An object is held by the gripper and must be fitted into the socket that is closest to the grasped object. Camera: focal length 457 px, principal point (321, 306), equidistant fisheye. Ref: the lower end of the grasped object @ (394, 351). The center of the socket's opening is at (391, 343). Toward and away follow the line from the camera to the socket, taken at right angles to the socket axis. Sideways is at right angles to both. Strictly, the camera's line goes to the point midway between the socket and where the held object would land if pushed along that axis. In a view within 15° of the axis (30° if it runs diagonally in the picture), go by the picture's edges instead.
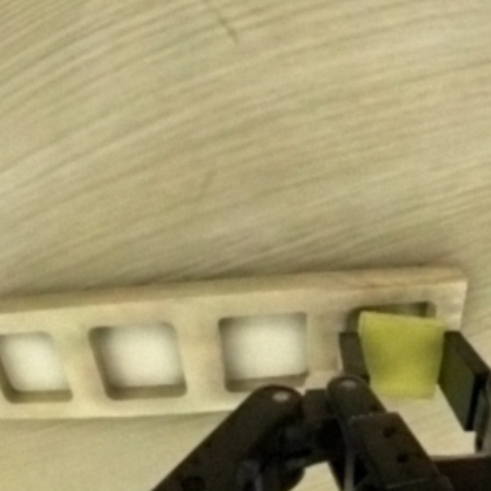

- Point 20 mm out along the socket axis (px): (407, 372)
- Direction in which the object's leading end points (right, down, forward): [-0.05, -0.22, 0.97]
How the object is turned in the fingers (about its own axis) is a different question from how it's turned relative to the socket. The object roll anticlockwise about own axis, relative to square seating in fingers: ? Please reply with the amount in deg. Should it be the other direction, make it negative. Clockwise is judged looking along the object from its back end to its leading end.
-7.1
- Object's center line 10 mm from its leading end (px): (400, 360)
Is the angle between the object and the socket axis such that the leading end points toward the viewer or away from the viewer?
Away
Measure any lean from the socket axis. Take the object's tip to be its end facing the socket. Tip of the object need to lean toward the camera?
Yes
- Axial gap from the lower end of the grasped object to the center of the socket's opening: 9 mm
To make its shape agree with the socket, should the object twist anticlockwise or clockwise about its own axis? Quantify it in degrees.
Anticlockwise, 8.5°
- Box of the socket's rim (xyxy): [347, 300, 438, 382]
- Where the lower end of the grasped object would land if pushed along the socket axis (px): (388, 339)
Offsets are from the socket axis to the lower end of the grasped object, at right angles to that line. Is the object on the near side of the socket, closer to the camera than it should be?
Yes
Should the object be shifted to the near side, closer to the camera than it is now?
No
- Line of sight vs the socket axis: 38.2°
